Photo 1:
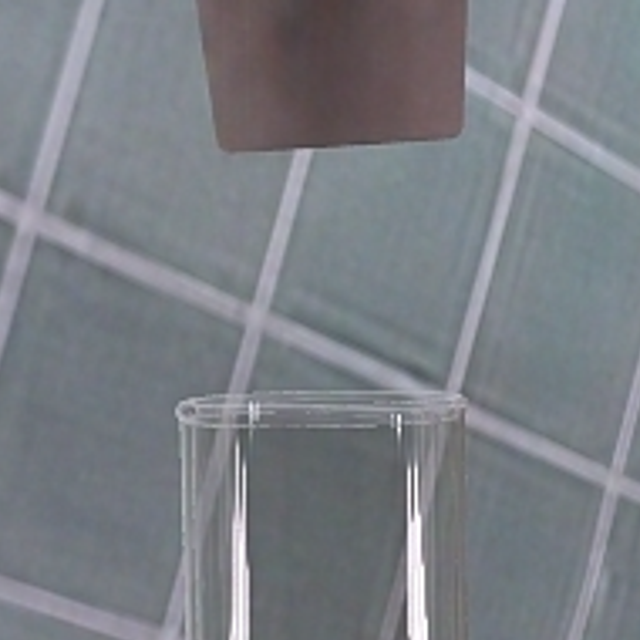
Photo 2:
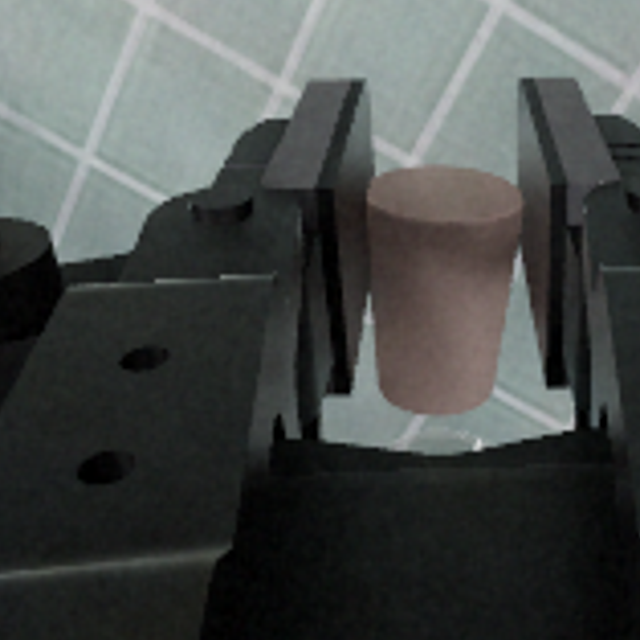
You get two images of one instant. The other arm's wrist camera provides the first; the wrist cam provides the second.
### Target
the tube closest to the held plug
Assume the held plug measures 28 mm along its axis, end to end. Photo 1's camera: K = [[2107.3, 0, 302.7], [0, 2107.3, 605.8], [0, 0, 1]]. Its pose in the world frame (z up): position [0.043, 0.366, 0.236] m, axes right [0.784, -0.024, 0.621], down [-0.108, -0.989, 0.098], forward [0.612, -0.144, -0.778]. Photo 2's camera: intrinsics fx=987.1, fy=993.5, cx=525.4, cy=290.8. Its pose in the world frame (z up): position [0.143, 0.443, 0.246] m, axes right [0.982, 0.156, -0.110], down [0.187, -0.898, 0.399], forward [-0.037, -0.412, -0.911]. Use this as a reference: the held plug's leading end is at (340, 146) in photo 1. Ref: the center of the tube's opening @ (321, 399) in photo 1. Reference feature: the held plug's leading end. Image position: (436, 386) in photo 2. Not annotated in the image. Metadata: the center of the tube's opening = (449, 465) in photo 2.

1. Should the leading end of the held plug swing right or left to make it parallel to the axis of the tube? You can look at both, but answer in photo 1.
Left
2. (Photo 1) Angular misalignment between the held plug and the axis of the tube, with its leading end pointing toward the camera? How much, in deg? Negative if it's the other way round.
-4
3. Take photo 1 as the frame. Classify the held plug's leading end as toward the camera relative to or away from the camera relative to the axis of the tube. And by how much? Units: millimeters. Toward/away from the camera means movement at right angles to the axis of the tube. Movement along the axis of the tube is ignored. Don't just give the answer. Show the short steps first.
Photo 1: leading end at (340, 146), tube at (321, 399)
Photo 2: leading end at (436, 386), tube at (449, 465)
Let g be the gap along the axis, d the offset away from photo 1's camera, and s the offset to the right in photo 1
s ≈ 1.5 mm
In photo 1 it looks 15.7 mm out along the axis: 1.0 g + 0.05 d = 15.7
In photo 2 it looks -3.3 mm across the axis (right is positive): 0.7 d + 0.71 s = -3.3
Solving: g = 16.0 mm, d = -6.2 mm
Answer: Toward, 6.2 mm
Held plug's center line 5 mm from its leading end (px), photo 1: (335, 64)
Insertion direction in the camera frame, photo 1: [0.02, 0.99, 0.15]
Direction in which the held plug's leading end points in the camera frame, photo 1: [0.06, 0.97, 0.22]
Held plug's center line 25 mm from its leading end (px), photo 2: (443, 210)
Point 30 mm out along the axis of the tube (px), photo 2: (477, 278)
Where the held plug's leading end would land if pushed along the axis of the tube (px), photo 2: (422, 485)
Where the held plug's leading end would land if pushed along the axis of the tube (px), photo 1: (345, 403)
